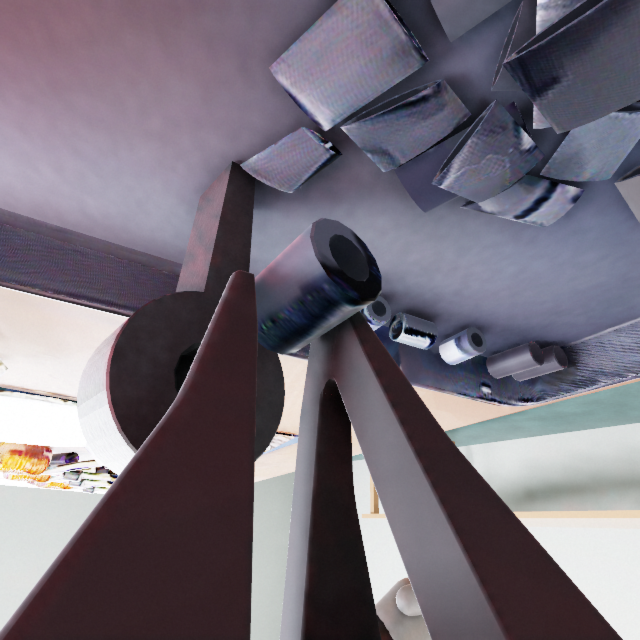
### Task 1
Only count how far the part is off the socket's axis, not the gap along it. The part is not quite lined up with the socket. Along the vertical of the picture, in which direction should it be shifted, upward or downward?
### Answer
Downward

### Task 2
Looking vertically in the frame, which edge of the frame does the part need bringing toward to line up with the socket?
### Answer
The bottom edge

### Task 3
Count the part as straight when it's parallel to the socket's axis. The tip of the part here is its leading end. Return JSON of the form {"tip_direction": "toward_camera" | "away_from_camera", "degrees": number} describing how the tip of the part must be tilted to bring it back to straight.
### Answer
{"tip_direction": "away_from_camera", "degrees": 3.0}

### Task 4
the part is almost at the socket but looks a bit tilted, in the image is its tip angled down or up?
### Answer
its tip is angled down.

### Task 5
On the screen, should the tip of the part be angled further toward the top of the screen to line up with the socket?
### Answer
Yes

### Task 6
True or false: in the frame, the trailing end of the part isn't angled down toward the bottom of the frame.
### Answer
True
